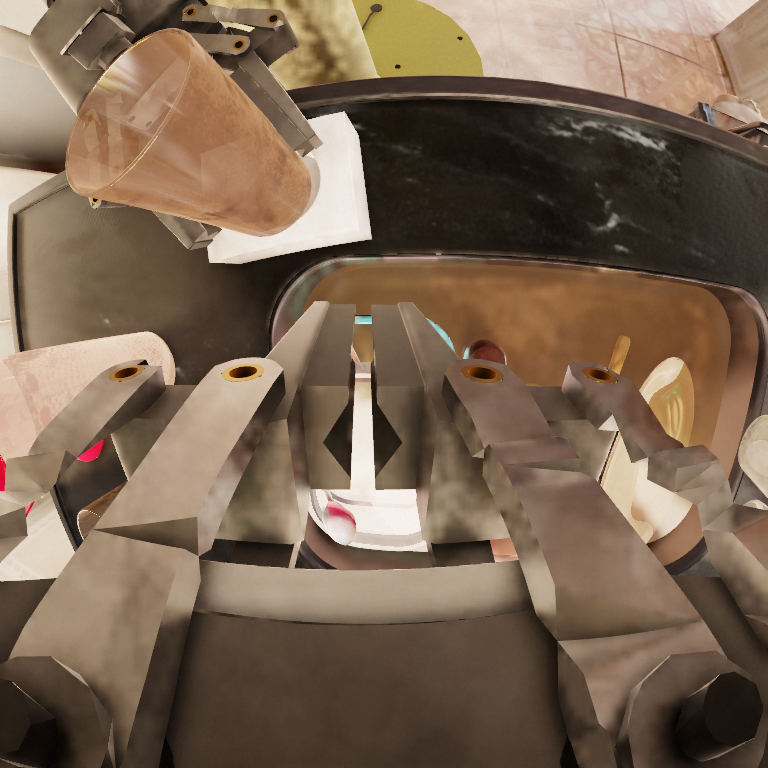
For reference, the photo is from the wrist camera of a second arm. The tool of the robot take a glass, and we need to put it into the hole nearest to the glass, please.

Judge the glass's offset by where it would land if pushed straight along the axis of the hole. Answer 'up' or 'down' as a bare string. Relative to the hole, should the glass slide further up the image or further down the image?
up
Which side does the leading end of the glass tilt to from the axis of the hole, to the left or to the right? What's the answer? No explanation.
right
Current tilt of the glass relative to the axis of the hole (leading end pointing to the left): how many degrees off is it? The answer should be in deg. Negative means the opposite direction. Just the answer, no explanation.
-5
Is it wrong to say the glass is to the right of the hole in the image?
No
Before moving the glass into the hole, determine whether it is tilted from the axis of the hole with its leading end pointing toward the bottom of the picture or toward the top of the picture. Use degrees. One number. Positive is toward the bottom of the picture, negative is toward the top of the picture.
8
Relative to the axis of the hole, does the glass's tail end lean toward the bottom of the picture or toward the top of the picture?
up
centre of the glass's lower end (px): [271, 194]
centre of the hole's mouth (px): [276, 184]
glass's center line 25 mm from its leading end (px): [247, 179]
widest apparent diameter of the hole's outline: 91 px
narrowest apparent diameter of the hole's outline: 77 px
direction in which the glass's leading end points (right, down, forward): [0.22, -0.13, 0.97]
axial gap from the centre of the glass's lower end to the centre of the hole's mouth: 2.0 cm
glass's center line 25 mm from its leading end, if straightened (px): [251, 185]
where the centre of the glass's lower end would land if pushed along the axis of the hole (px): [284, 201]
